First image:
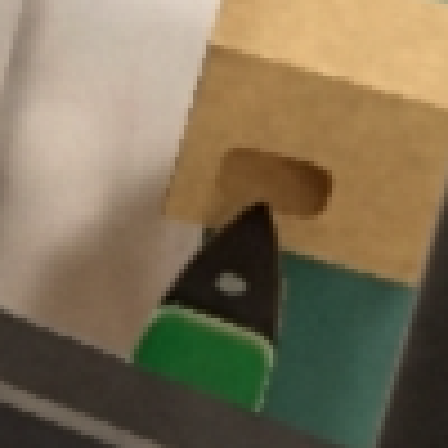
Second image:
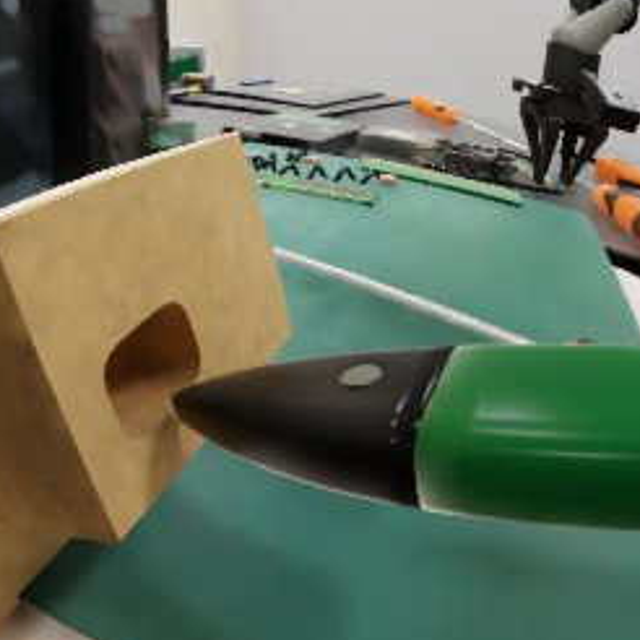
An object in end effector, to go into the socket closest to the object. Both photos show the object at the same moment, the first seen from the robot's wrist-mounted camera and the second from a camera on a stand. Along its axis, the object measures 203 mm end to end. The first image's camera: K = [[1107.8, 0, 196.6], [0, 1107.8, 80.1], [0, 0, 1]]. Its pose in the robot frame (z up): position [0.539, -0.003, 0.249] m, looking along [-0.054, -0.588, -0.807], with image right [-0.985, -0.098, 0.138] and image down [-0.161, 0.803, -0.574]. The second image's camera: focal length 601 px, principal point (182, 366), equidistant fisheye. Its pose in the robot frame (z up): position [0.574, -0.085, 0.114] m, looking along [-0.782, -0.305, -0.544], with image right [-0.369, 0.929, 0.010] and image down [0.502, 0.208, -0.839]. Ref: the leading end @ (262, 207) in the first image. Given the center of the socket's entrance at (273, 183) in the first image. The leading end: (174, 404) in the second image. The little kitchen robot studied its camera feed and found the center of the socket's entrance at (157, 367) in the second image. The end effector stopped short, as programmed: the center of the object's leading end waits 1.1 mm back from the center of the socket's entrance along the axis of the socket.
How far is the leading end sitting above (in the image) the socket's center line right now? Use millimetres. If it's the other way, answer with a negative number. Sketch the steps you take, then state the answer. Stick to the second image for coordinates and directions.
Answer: Leading end at (174, 404), socket at (157, 367)
Gap along the axis ≈ 1.1 mm
Pushed straight in, it lands at (167, 404)
Its miss has a component of 37.4 px down in the image
Scale that way ≈ 7.19 px/mm
Offset = 37.4 / 7.19 = 5.2 mm
=> -5.2
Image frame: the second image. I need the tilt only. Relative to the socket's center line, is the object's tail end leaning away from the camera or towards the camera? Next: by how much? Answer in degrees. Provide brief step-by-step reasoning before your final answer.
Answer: If it were straight, the object would be seen about 55° from end-on
It's seen about 49° from end-on
Its tail end leans 55 - 49 = 6° towards the camera, so its leading end points away from the camera
=> towards, 6°
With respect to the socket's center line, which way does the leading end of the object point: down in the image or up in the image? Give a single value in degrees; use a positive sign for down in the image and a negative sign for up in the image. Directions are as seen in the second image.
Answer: -4
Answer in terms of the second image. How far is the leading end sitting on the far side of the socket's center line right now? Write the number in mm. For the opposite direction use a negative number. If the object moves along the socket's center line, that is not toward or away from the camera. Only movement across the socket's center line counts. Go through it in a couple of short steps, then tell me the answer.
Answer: The second image: leading end at (174, 404), socket at (157, 367)
The first image: leading end at (262, 207), socket at (273, 183)
Let g be the gap along the axis, d the offset away from the second image's camera, and s the offset downward in the second image
s ≈ 5.2 mm
In the second image it looks 2.0 mm out along the axis: 0.8 g + 0.6 d - 0.02 s = 2.0
In the first image it looks -1.4 mm across the axis (right is positive): 0.81 d - 0.58 s = -1.4
Solving: g = 1.1 mm, d = 2.0 mm
=> 2.0
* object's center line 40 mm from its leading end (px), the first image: (207, 351)
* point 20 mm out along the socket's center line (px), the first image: (263, 251)
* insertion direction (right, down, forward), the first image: [0.15, -0.52, 0.84]
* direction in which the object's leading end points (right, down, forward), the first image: [0.27, -0.49, 0.83]
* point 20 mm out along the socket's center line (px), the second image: (291, 359)
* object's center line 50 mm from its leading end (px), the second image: (556, 428)
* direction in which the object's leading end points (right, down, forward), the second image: [-0.76, -0.02, 0.65]
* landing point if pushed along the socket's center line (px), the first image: (263, 204)
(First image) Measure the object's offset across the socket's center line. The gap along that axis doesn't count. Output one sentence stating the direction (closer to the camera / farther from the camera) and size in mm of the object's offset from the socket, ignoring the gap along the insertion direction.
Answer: The object is 5.4 mm farther from the camera.
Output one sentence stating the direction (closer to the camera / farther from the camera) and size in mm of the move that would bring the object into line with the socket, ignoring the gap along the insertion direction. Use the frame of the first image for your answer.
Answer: Move it 5.4 mm closer to the camera.
